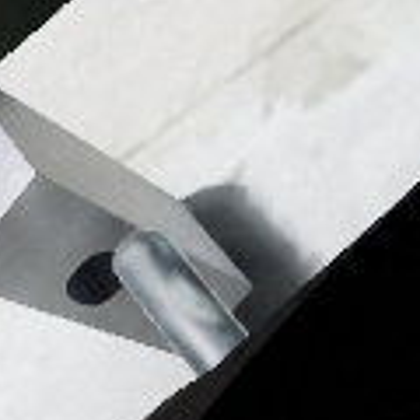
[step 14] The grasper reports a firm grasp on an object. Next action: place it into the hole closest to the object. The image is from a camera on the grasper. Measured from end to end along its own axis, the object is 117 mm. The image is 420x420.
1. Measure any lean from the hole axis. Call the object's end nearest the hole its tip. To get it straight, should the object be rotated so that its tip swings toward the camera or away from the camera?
Away from the camera

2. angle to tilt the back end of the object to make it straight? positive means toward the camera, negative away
+14°

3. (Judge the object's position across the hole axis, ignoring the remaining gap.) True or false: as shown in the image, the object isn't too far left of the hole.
True

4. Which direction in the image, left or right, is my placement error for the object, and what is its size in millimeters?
Right, 7.0 mm

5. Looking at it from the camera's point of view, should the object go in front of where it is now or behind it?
behind

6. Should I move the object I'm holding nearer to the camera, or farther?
I should move it farther.
